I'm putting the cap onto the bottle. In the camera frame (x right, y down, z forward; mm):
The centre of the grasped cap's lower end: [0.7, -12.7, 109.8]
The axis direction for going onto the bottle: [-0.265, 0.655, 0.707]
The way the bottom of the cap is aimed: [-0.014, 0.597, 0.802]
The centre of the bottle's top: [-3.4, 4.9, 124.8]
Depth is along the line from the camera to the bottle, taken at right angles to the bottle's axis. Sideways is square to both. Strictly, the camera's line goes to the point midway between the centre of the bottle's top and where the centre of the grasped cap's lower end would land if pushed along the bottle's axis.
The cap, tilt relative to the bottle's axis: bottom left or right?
Right
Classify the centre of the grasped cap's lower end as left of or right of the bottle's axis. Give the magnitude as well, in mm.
2.7 mm left
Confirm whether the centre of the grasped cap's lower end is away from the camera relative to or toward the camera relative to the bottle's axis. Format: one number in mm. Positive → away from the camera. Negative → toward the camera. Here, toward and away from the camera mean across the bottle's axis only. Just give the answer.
2.1
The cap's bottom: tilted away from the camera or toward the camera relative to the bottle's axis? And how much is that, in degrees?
10° away
